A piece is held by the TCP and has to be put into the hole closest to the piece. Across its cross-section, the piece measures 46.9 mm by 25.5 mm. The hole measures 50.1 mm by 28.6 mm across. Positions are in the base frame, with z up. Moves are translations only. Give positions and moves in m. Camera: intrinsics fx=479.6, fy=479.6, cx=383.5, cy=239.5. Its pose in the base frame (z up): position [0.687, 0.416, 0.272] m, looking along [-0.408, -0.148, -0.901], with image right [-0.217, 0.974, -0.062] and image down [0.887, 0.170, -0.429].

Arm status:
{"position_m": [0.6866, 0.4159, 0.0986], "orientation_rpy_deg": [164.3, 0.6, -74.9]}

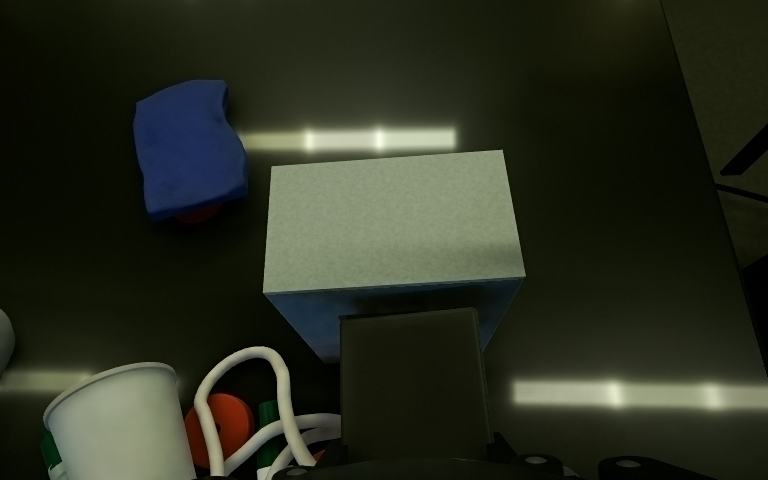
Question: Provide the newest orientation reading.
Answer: [164.3, 0.6, -74.9]
